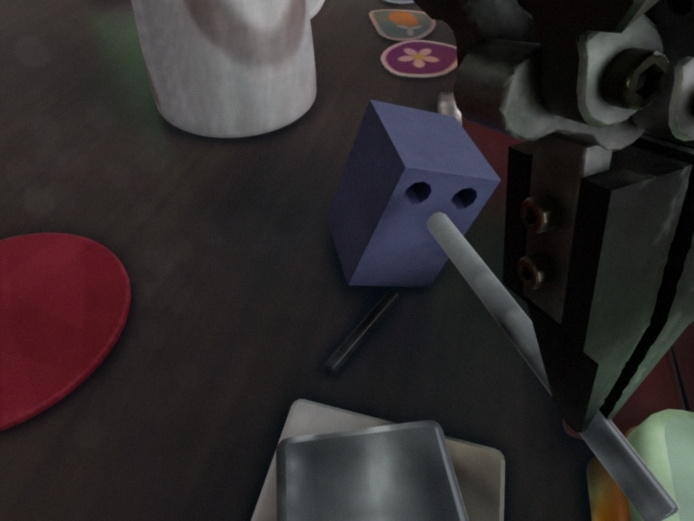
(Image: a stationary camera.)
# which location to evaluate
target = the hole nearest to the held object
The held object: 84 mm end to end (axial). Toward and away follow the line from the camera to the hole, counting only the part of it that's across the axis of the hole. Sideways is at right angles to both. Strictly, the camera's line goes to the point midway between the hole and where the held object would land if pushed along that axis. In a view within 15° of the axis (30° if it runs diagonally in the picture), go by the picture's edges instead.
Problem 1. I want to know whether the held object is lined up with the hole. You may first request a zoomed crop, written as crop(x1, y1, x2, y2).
crop(360, 150, 520, 310)
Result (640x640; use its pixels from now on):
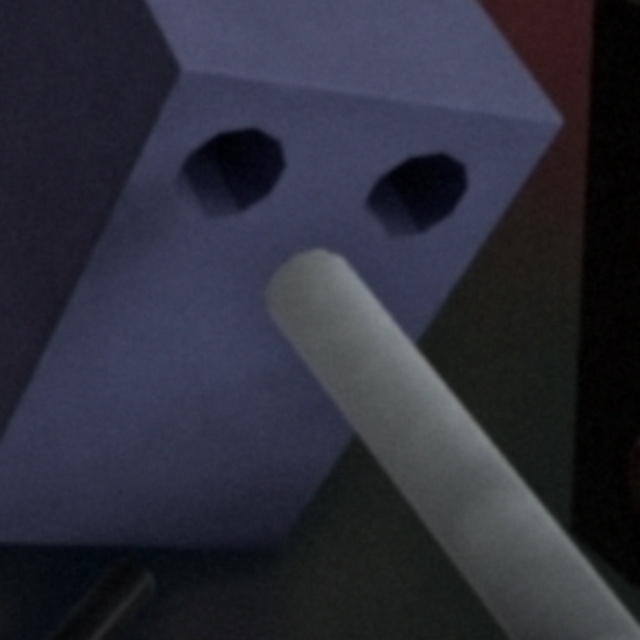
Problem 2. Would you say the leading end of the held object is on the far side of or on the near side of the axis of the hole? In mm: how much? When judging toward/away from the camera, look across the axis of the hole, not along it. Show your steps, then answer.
Leading end at (300, 279), hole at (230, 173)
Gap along the axis ≈ 14.3 mm
Pushed straight in, it lands at (236, 157)
Its miss has a component of 11.9 px to the near side
Scale that way ≈ 8.87 px/mm
Offset = 11.9 / 8.87 = 1.3 mm
Answer: 1.3 mm to the near side
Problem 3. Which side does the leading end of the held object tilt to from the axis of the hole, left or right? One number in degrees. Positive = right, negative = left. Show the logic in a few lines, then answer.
Leading end at (300, 279)
30 mm back along its center line: (532, 579)
If it were straight, that would be at (470, 599)
The difference has a component of 64.6 px right
At about 16.23 px/mm, that's 64.6 / 16.23 = 4.0 mm
Its back end leans asin(4.0 / 30) = 8° that way, so its leading end points left
Answer: -8
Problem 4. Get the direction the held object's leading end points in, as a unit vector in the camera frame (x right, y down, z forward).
[-0.37, -0.69, 0.62]
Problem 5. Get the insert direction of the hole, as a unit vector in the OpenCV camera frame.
[-0.23, -0.73, 0.64]
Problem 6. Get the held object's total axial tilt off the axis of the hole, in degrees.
8
